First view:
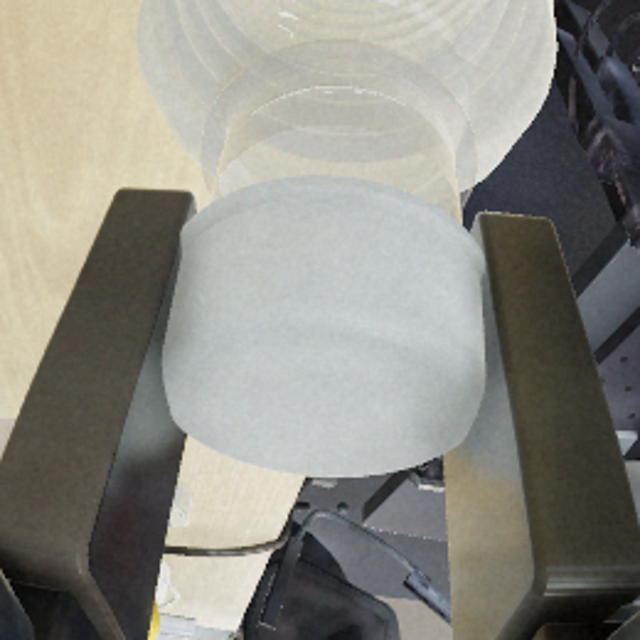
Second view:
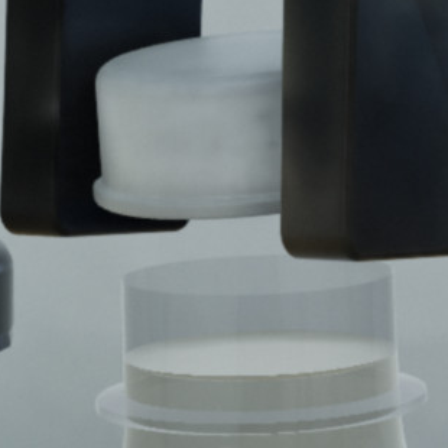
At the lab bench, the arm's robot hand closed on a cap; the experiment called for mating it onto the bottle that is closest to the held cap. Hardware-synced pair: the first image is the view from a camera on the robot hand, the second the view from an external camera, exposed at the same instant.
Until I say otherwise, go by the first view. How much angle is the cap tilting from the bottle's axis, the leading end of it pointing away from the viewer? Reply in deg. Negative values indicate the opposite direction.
-6

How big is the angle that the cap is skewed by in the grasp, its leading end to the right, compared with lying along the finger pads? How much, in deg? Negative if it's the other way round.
0
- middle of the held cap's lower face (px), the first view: x=327, y=294
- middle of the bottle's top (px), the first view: x=337, y=188
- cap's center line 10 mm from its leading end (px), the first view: x=320, y=391
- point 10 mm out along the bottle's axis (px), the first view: x=333, y=252
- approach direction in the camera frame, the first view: [0.05, -0.76, 0.64]
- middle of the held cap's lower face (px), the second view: x=252, y=184
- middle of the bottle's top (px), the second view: x=260, y=352
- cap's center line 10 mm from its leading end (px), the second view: x=243, y=77
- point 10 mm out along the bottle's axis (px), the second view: x=257, y=244
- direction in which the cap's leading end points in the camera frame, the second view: [0.09, 0.99, 0.13]
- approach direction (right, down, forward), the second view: [0.03, 1.00, 0.04]
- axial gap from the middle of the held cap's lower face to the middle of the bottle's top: 16 mm
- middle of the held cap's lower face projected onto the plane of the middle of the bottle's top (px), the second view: x=258, y=352
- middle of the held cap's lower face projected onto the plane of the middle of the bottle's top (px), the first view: x=334, y=189

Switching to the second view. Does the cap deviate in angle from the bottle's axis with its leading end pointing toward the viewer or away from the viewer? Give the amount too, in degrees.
away, 5°
